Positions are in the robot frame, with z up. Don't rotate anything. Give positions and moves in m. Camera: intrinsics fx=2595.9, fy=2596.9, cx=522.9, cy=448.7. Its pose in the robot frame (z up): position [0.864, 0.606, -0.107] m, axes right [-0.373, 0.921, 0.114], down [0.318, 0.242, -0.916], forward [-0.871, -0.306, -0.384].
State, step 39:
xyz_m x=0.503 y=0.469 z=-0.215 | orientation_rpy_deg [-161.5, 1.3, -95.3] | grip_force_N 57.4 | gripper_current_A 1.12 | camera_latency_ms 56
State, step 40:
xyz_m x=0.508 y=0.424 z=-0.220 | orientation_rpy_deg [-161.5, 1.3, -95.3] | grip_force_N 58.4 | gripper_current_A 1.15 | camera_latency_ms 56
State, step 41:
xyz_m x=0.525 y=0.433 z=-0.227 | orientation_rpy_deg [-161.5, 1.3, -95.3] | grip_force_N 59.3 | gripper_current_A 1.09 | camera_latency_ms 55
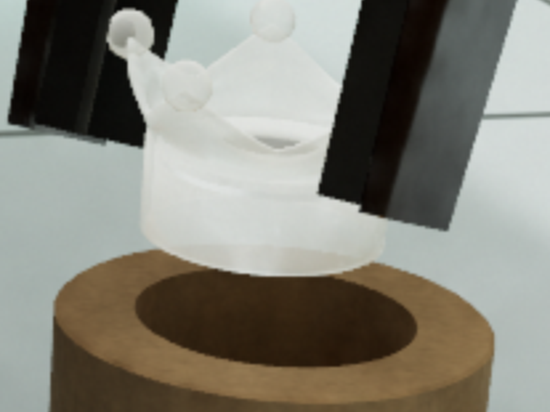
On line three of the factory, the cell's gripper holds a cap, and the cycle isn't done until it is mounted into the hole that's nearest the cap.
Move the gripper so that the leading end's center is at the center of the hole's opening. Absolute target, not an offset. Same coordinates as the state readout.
x=0.523 y=0.435 z=-0.241
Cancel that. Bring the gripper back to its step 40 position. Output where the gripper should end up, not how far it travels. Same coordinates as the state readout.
x=0.508 y=0.424 z=-0.220
